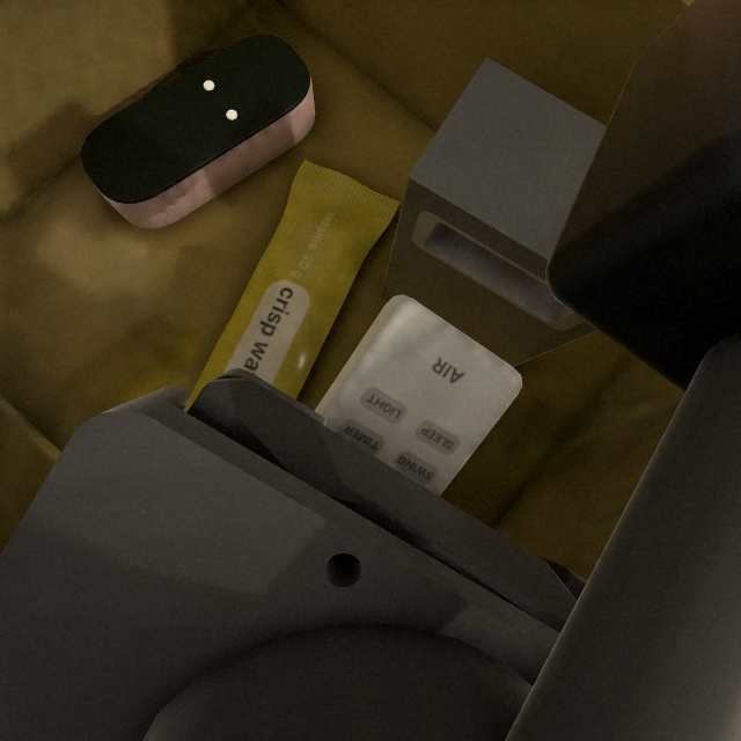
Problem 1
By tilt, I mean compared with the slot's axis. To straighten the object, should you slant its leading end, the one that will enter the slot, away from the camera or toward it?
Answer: away

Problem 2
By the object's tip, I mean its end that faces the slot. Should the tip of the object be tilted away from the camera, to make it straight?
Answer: Yes

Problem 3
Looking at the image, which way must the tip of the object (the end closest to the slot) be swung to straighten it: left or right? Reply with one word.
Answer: left

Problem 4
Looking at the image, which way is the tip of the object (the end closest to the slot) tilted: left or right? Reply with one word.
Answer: right

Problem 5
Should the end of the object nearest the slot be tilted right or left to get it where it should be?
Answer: left
